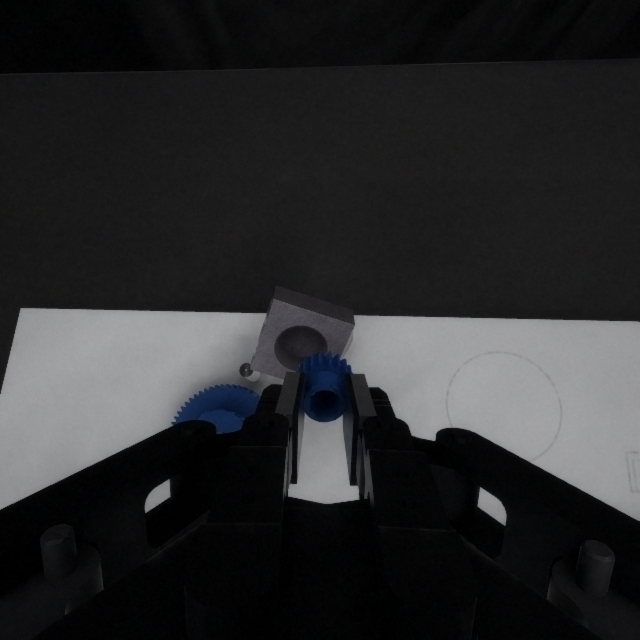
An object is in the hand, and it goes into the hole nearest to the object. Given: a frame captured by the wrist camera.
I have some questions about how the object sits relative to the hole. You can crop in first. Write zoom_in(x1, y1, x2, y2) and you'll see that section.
zoom_in(270, 290, 460, 480)
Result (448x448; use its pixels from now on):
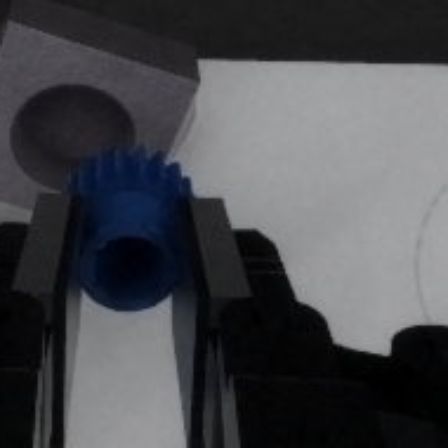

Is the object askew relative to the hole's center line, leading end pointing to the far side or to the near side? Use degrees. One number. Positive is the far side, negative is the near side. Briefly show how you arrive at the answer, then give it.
Leading end at [128, 204]
20 mm back along its center line: [129, 267]
If it were straight, that would be at [130, 279]
The difference has a component of 10.9 px to the near side
At about 5.44 px/mm, that's 10.9 / 5.44 = 2.0 mm
Its tail end leans asin(2.0 / 20) = 6° that way, so its leading end points to the far side
=> 6

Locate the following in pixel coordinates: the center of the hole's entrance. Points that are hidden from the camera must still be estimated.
[73, 139]

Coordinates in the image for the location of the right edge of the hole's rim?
[136, 141]

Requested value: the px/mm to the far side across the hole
4.7

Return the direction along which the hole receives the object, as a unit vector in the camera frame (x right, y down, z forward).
[0.00, -0.44, 0.90]

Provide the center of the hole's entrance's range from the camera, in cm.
19.4 cm

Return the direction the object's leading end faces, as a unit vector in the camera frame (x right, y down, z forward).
[0.01, -0.35, 0.94]

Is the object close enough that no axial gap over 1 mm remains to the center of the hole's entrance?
No

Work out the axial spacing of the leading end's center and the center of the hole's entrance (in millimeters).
21.7

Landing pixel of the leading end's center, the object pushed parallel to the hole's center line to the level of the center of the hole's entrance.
[127, 138]
